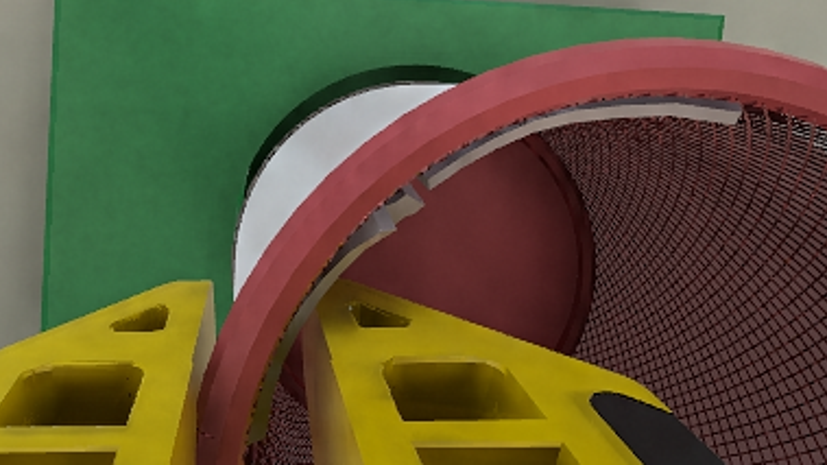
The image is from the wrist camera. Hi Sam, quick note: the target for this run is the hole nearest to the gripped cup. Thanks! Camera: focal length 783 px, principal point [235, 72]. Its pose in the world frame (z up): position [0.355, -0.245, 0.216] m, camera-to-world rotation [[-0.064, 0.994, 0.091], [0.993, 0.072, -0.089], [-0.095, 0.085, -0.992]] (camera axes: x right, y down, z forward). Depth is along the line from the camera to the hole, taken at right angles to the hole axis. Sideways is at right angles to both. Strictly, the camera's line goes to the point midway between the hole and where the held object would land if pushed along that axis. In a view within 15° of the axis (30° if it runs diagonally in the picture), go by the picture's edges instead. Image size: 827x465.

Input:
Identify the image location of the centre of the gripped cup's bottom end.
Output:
[414, 263]
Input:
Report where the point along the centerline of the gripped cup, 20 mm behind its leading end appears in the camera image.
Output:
[439, 290]
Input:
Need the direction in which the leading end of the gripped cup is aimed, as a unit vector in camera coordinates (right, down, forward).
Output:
[-0.02, -0.01, 1.00]
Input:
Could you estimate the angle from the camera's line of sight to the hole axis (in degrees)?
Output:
18 degrees
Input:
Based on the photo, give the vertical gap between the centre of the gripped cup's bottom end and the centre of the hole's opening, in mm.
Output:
13.5 mm
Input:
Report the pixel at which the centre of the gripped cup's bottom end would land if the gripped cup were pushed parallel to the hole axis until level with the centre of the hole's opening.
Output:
[406, 244]
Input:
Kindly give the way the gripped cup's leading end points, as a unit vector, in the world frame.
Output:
[0.08, -0.11, -0.99]
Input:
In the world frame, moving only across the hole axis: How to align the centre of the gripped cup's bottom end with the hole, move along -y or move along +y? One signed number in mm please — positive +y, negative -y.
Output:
+1.4
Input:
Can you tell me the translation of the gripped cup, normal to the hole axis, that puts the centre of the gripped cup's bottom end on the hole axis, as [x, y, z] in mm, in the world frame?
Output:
[-0.3, 1.4, 0.0]
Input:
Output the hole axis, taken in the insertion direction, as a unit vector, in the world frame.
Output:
[0.00, 0.00, -1.00]
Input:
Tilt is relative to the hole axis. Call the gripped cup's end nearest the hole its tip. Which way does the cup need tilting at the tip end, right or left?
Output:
Right
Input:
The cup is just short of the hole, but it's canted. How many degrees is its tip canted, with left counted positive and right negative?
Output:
+8°
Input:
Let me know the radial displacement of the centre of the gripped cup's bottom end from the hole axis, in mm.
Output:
1.4 mm
